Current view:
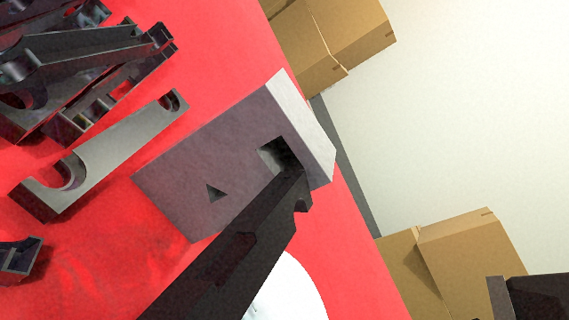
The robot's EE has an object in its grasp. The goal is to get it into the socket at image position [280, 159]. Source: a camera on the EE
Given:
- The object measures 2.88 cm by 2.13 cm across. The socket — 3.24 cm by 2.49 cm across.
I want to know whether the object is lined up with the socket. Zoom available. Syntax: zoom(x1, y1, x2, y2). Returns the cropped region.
zoom(200, 80, 440, 320)
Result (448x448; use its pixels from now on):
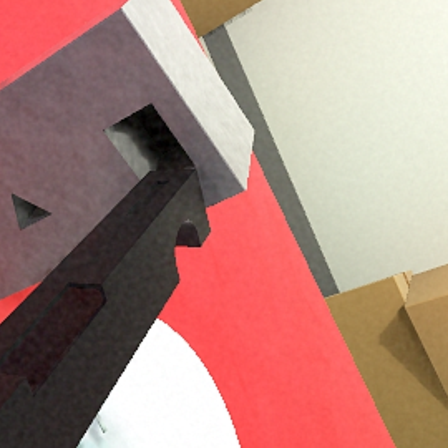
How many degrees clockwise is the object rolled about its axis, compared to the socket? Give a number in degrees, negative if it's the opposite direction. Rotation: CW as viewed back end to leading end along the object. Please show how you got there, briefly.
Across its leading end, its midline runs from (172, 169) to (187, 231)
Matched to the socket, that would run from (162, 171) to (197, 229)
So it's rolled about 19° clockwise
Final answer: 19
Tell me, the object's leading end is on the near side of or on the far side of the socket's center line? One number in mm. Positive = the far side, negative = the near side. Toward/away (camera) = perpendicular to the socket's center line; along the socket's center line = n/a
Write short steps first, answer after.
Leading end at (180, 201), socket at (149, 148)
Gap along the axis ≈ 4.8 mm
Pushed straight in, it lands at (182, 194)
Its miss has a component of 31.2 px to the far side
Scale that way ≈ 2.02 px/mm
Offset = 31.2 / 2.02 = 15.4 mm
Final answer: 15.4
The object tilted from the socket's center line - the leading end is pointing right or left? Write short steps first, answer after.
Leading end at (180, 201)
50 mm back along its center line: (126, 269)
If it were straight, that would be at (154, 282)
The difference has a component of 30.4 px left
At about 2.95 px/mm, that's 30.4 / 2.95 = 10.3 mm
Its back end leans asin(10.3 / 50) = 12° that way, so its leading end points right
Final answer: Right
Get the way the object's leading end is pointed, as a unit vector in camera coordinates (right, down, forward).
[0.40, -0.39, 0.83]
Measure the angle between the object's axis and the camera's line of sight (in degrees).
36°
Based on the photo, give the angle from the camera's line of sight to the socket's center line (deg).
31°
